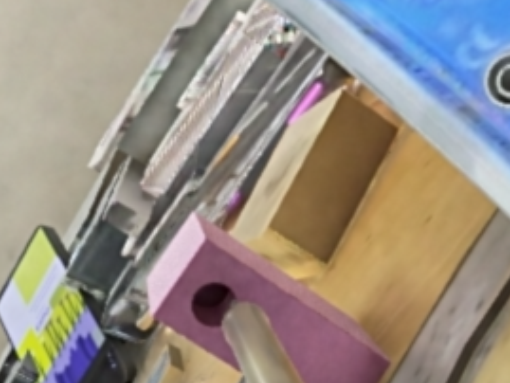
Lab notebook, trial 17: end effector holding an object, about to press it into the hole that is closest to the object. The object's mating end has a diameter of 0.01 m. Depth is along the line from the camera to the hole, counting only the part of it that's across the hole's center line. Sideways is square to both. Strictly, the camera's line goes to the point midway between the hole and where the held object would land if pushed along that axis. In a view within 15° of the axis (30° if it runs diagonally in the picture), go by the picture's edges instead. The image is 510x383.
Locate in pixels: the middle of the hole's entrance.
(214, 305)
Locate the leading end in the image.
(232, 300)
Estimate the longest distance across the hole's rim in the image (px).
46
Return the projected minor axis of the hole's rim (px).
44
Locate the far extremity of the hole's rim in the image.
(222, 325)
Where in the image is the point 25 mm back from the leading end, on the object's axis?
(251, 336)
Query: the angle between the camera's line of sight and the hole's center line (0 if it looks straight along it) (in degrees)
16
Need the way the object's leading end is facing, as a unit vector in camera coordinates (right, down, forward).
[-0.19, -0.38, 0.90]
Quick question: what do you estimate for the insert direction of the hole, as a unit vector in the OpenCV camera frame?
[-0.16, -0.34, 0.93]
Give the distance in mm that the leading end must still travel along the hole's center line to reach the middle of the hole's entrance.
2.5 mm
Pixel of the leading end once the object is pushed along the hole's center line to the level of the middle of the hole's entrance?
(231, 297)
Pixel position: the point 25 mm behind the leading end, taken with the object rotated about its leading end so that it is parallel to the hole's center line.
(246, 330)
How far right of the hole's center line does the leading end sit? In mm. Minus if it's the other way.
+4.5
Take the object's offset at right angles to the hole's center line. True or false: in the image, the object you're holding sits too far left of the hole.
False
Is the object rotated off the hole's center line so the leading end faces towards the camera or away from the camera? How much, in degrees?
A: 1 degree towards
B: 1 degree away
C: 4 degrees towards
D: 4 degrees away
C
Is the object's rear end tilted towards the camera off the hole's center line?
No
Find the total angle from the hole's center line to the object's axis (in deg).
4
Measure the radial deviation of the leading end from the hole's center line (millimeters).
4.5
